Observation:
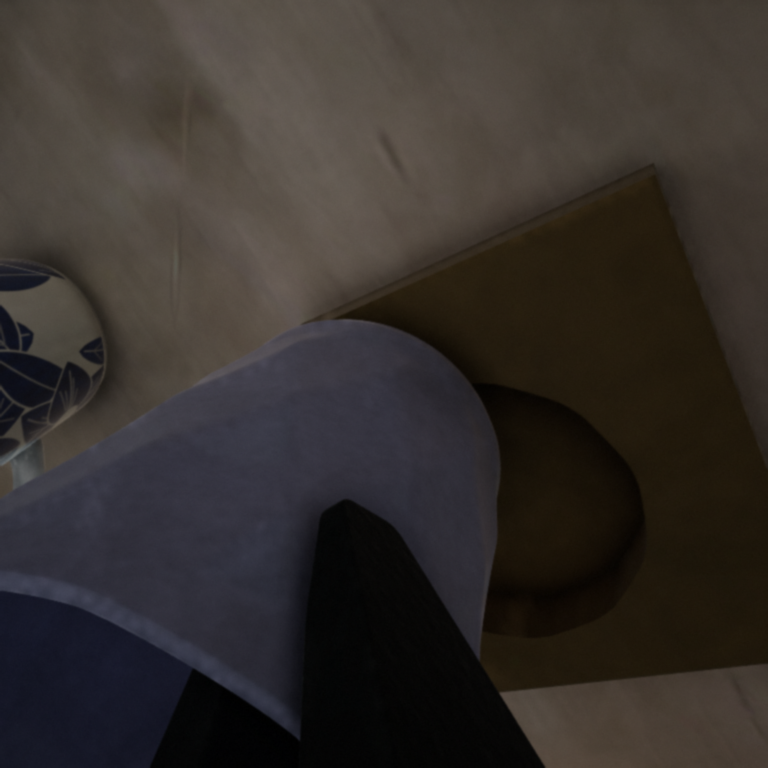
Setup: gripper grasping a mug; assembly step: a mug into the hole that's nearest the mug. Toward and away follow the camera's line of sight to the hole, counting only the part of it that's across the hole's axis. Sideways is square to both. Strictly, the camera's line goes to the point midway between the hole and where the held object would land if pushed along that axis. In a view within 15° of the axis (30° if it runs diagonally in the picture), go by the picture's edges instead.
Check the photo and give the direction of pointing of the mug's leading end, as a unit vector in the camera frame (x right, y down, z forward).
[0.28, -0.41, 0.87]
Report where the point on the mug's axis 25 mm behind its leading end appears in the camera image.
(326, 502)
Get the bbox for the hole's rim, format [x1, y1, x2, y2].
[360, 384, 645, 636]
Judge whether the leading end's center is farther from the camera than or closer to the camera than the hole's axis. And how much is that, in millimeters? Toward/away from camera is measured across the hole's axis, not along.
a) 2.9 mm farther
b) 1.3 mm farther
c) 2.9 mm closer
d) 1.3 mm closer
d
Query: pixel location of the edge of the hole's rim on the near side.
(570, 408)
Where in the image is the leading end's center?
(362, 446)
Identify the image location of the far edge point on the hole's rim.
(429, 608)
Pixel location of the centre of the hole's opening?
(492, 518)
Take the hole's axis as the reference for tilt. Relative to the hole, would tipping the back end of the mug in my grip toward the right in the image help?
No
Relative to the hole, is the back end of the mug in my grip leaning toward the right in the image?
Yes
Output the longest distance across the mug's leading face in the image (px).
271
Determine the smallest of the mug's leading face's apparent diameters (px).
223
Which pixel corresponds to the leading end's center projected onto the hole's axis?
(487, 530)
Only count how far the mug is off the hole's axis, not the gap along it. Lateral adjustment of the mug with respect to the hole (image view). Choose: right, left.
Right
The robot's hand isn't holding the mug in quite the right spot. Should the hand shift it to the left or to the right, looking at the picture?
It should shift it to the right.
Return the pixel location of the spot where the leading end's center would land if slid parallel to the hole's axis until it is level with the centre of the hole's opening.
(370, 437)
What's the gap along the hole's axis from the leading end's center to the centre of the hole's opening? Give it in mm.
5.7 mm
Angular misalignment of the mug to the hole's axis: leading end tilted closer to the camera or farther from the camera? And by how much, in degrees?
1° closer
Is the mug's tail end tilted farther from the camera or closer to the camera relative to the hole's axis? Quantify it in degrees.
1° farther
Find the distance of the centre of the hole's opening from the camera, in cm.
17.3 cm
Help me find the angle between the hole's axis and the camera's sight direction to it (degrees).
34
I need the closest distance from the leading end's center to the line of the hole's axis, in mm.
37.3
